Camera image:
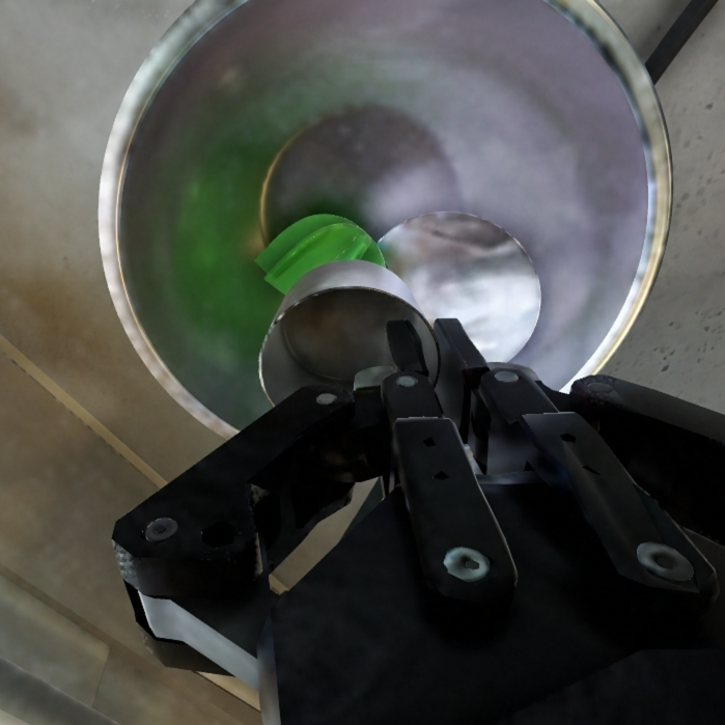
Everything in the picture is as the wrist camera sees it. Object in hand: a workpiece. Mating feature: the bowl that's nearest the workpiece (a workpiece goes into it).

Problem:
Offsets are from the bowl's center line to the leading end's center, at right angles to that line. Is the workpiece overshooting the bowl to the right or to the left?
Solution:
left
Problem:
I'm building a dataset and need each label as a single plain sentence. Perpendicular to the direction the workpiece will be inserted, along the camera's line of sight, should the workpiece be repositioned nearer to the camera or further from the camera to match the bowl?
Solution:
It should be repositioned nearer to the camera.
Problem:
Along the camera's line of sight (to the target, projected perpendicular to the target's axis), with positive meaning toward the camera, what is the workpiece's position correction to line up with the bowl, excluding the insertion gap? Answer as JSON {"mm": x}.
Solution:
{"mm": 7.2}
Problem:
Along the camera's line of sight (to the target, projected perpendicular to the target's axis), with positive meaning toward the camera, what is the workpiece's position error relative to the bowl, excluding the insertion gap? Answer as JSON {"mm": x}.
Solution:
{"mm": -7.2}
